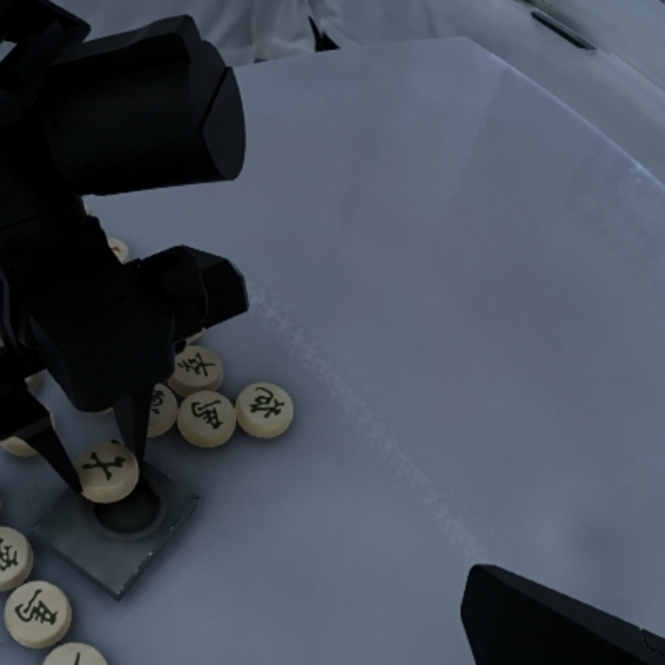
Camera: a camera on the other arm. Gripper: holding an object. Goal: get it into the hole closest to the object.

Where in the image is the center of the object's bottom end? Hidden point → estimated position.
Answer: [108, 479]
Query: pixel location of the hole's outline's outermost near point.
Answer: [129, 533]
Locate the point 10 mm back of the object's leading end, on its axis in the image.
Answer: [105, 468]
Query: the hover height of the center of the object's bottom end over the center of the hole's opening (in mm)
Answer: 4.5
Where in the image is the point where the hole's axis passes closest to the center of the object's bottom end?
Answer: [126, 499]
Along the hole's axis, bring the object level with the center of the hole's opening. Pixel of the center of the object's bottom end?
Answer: [108, 483]
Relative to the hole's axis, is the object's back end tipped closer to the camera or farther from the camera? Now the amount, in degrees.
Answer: 12° farther
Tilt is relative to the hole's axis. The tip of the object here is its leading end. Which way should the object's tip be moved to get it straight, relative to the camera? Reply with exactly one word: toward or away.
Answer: away
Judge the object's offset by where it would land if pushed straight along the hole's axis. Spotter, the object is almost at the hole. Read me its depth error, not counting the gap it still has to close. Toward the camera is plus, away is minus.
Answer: -13.5 mm
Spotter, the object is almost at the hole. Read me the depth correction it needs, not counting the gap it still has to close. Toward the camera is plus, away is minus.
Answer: +13.5 mm
